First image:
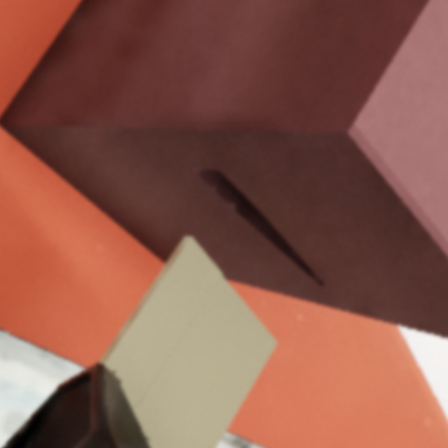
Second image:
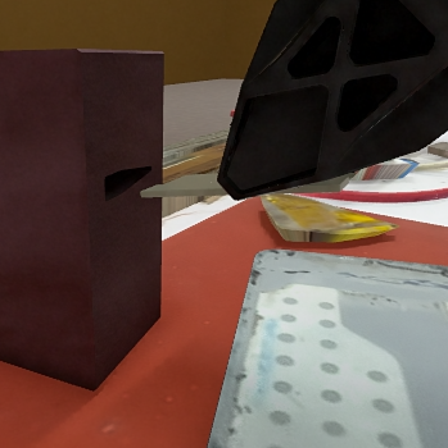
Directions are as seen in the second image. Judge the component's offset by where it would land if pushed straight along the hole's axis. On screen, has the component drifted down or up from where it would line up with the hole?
Down
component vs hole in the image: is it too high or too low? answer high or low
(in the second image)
low
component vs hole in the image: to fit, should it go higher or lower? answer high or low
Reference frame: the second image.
high
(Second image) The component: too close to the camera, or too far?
Too far
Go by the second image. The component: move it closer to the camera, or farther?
Closer
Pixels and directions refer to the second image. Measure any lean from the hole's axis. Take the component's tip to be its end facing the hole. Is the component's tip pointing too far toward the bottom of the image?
Yes
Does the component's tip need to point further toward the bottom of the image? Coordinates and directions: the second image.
No
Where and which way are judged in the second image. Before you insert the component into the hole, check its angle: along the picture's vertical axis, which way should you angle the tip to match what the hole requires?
Up
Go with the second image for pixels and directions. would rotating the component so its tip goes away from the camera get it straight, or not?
no
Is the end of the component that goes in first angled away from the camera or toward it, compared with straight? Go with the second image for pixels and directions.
away
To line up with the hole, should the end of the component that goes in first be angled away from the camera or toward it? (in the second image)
toward
